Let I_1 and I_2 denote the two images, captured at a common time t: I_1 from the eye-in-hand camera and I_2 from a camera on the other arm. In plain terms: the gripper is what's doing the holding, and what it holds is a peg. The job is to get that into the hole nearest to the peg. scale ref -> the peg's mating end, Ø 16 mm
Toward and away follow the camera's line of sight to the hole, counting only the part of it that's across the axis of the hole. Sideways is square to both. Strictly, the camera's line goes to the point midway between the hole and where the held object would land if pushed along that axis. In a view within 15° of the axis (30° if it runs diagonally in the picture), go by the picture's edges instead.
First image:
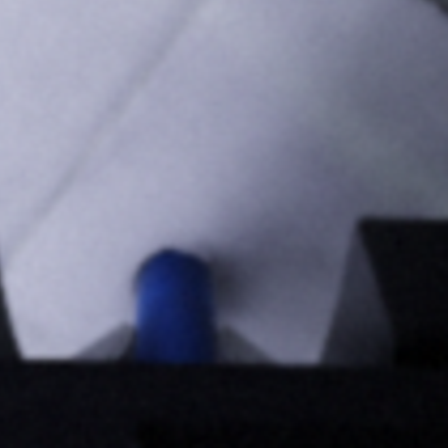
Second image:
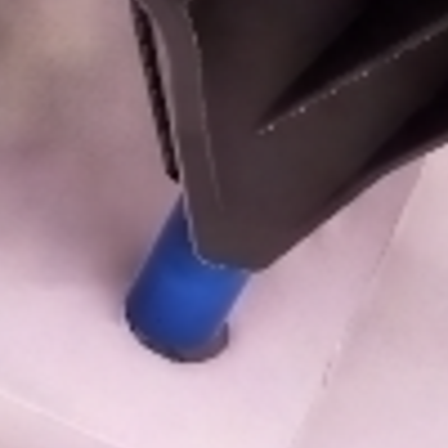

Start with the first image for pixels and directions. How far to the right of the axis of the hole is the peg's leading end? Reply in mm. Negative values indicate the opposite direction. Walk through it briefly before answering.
Leading end at [176, 284], hole at [174, 286]
Gap along the axis ≈ 1.8 mm
Pushed straight in, it lands at [176, 279]
Its miss has a component of 2.0 px to the right
Scale that way ≈ 4.71 px/mm
Offset = 2.0 / 4.71 = 0.4 mm
=> 0.4
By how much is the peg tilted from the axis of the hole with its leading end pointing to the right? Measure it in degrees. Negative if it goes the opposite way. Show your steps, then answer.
Leading end at [176, 284]
20 mm back along its center line: [174, 349]
If it were straight, that would be at [174, 349]
The difference has a component of 0.5 px to the right
At about 5.4 px/mm, that's 0.5 / 5.4 = 0.1 mm
Its rear end leans asin(0.1 / 20) = 0° that way
=> 0
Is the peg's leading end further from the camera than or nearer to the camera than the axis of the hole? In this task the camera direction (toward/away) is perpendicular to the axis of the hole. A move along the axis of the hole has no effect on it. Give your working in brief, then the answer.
The first image: leading end at [176, 284], hole at [174, 286]
The second image: leading end at [172, 313], hole at [178, 323]
Let g be the gap along the axis, d the offset away from the first image's camera, and s the offset to the right in the first image
s ≈ 0.4 mm
In the first image it looks -0.4 mm out along the axis: 0.54 g + 0.84 d = -0.4
In the second image it looks -1.6 mm across the axis (right is positive): 0.82 d - 0.57 s = -1.6
Solving: g = 1.9 mm, d = -1.7 mm
=> Nearer
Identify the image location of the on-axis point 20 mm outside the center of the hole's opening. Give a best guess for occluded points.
[171, 350]
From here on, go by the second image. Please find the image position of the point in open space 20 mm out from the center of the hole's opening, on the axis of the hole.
[225, 239]
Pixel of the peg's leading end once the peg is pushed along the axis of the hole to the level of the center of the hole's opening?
[167, 321]
